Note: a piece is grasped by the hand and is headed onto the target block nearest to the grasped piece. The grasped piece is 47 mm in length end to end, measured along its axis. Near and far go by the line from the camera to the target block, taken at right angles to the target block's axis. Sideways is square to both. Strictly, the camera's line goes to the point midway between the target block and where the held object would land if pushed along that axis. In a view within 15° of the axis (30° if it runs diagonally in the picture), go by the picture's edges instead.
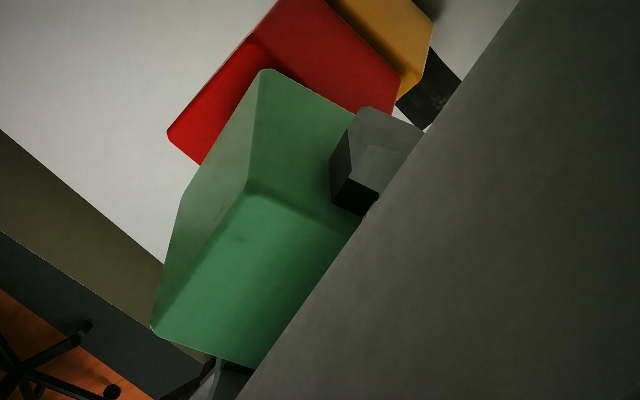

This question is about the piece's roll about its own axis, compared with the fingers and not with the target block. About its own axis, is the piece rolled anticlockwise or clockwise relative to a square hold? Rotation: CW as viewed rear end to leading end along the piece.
Clockwise
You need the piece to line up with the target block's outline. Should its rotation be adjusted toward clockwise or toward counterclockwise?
It should be adjusted toward clockwise.
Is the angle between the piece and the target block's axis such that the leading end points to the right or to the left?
Left
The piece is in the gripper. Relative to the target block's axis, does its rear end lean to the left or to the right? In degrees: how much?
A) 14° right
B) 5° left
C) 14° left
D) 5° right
A
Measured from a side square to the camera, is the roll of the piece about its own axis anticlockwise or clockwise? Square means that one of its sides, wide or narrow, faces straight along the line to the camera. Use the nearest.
Clockwise
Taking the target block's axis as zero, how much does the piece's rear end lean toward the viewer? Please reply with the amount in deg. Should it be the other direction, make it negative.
7
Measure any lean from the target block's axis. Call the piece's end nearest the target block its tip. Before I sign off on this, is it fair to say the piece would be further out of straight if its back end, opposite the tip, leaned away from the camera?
No
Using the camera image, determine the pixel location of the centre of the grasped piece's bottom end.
(297, 173)
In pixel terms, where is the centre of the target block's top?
(266, 146)
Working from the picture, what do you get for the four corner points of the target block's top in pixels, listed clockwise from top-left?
(249, 34), (382, 156), (280, 233), (160, 137)
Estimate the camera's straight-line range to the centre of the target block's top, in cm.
16.6 cm
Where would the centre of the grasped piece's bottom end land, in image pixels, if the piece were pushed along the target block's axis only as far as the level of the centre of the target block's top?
(306, 154)
